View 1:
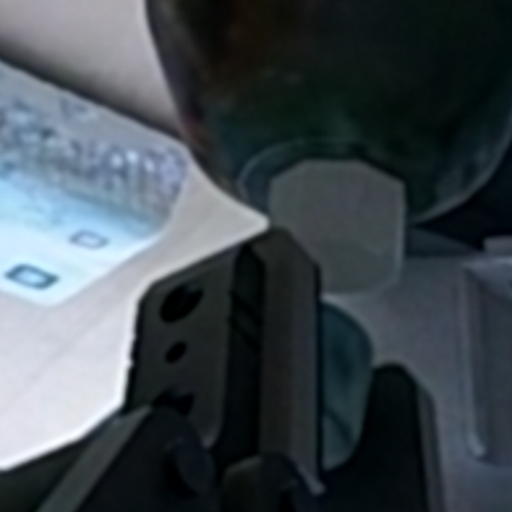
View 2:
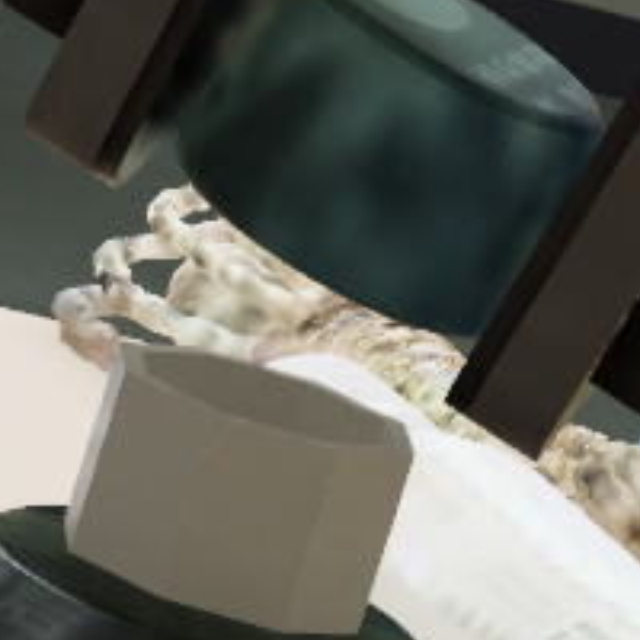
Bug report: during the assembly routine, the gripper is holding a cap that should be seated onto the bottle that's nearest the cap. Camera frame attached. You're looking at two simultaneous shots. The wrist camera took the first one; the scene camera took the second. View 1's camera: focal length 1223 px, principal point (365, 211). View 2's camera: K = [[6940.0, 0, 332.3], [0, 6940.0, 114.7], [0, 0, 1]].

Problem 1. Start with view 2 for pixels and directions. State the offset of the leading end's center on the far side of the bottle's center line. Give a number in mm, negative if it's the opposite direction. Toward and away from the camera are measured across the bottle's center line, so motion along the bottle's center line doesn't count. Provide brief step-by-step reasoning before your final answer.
View 2: leading end at (330, 241), bottle at (267, 397)
View 1: leading end at (288, 337), bottle at (332, 268)
Let g be the gap along the axis, d the offset away from view 2's camera, and s the offset to the right in view 2
s ≈ 0.8 mm
In view 2 it looks 10.4 mm out along the axis: 0.98 g + 0.2 d = 10.4
In view 1 it looks -5.2 mm across the axis (right is positive): -0.72 d - 0.69 s = -5.2
Solving: g = 9.3 mm, d = 6.5 mm
Answer: 6.5
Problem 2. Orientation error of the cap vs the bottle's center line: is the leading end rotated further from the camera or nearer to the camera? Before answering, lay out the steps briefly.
If it were straight, the cap would be seen about 80° from end-on
It's seen about 76° from end-on
Its back end leans 80 - 76 = 4° nearer to the camera, so its leading end points further from the camera
Answer: Further
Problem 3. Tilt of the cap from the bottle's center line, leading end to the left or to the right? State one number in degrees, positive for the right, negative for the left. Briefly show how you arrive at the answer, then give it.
Leading end at (330, 241)
10 mm back along its center line: (410, 104)
If it were straight, that would be at (379, 88)
The difference has a component of 34.5 px to the right
At about 16.25 px/mm, that's 34.5 / 16.25 = 2.1 mm
Its back end leans asin(2.1 / 10) = 12° that way, so its leading end points to the left
Answer: -12
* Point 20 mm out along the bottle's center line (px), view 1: (320, 405)
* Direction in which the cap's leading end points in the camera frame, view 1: [0.15, -0.76, 0.64]
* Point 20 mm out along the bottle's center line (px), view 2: (365, 89)
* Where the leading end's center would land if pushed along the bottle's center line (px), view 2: (285, 381)
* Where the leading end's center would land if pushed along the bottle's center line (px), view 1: (294, 277)
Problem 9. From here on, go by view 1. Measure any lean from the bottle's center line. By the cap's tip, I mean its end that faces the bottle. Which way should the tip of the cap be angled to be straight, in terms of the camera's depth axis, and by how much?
Toward the camera, 11°
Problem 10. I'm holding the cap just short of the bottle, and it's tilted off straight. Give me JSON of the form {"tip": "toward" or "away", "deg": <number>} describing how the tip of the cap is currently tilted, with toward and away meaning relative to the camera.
{"tip": "away", "deg": 11}
